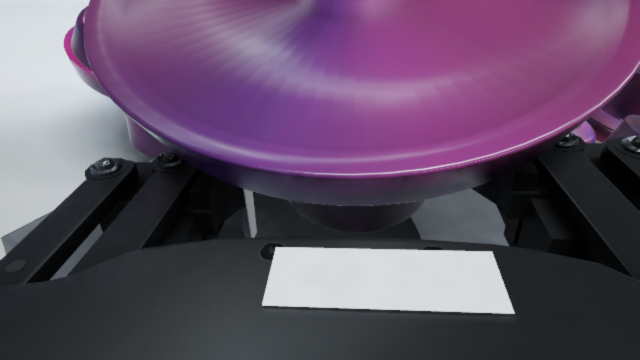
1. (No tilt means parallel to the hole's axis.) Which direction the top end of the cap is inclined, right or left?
It is inclined to the left.
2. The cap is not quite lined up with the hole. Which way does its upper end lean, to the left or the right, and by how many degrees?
To the left, 12°
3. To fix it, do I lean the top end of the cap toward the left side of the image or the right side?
Right side
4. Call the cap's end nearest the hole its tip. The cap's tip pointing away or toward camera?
away
